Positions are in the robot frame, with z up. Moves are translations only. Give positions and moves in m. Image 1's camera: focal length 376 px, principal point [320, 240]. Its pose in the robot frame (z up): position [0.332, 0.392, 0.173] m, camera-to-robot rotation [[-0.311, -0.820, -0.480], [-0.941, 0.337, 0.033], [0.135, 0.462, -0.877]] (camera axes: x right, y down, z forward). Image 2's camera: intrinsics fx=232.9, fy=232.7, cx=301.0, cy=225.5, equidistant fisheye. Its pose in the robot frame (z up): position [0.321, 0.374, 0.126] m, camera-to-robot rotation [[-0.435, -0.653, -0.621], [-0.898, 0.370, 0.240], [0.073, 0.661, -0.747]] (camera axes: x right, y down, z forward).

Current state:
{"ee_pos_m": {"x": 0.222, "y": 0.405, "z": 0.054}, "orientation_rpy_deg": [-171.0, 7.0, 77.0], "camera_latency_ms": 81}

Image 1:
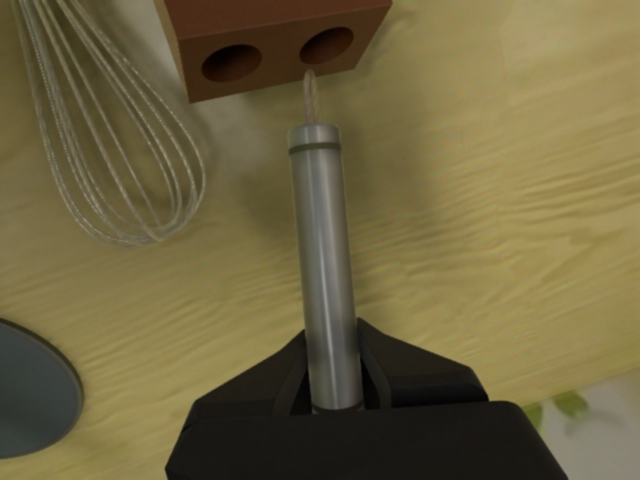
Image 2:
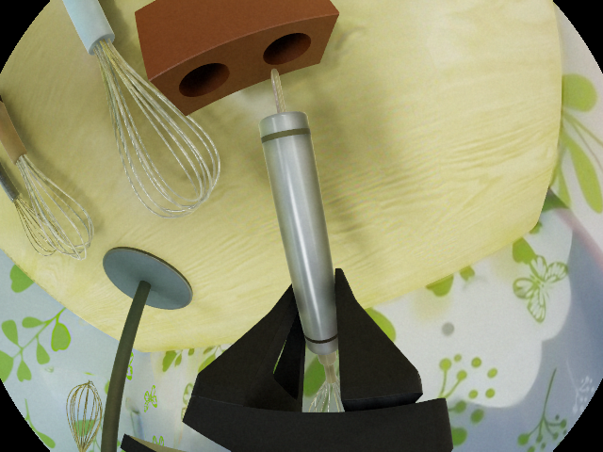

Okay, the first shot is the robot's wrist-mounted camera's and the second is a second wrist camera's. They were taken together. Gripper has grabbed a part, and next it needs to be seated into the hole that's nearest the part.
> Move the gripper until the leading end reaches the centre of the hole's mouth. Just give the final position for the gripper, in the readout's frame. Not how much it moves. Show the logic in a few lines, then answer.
Now at {"x": 0.222, "y": 0.405, "z": 0.054}
Move by {"x": 0.005, "y": -0.009, "z": -0.001}
x: 0.222 + 0.005 = 0.227
y: 0.405 - 0.009 = 0.396
z: 0.054 - 0.001 = 0.053
Final answer: {"x": 0.227, "y": 0.396, "z": 0.053}
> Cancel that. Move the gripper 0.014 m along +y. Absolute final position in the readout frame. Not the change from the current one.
{"x": 0.222, "y": 0.419, "z": 0.054}
